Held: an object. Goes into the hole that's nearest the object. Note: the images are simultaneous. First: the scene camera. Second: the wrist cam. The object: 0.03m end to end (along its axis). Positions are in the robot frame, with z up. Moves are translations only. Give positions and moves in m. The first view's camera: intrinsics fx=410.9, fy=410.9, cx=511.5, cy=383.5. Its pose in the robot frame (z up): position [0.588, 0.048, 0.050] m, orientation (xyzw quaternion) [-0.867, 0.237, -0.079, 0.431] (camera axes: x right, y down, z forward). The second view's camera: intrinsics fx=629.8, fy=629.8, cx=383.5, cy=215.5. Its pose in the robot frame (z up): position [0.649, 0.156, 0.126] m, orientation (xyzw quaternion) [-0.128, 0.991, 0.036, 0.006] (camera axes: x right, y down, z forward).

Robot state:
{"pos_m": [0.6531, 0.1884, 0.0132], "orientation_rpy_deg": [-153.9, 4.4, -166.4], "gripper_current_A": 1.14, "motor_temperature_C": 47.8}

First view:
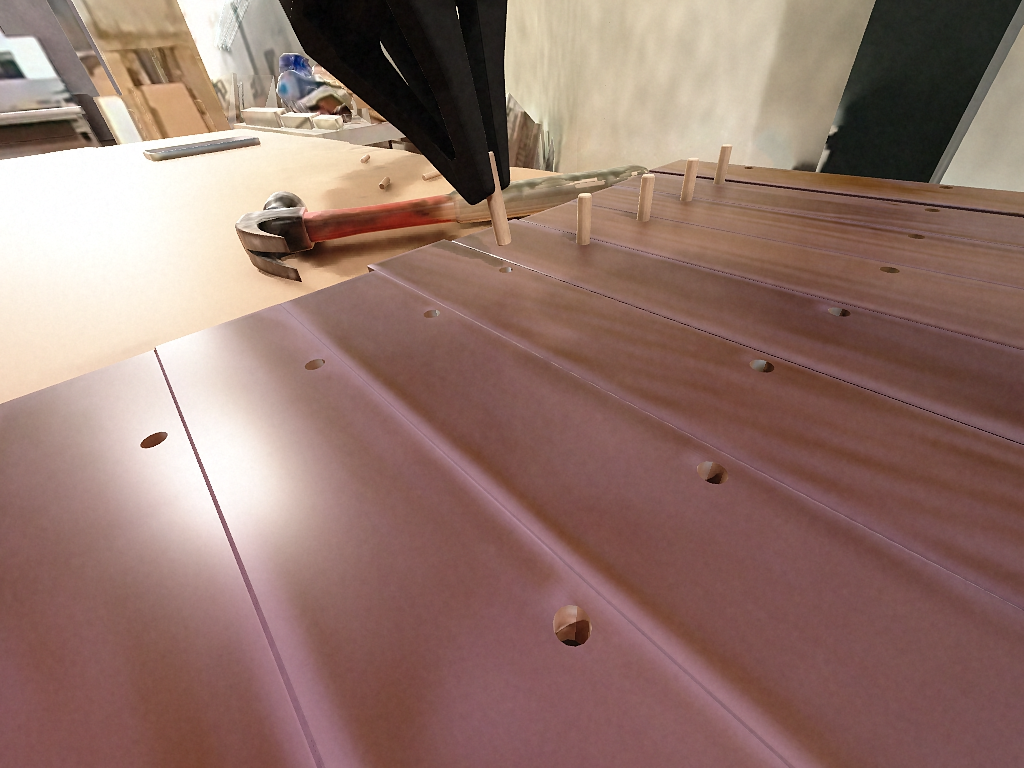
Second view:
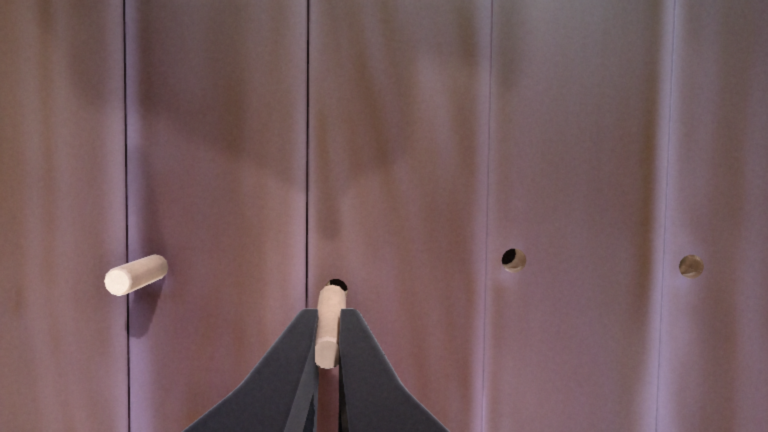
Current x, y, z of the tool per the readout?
[0.6531, 0.1884, 0.0132]
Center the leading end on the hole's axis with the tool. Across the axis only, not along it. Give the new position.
[0.6532, 0.1892, 0.0132]
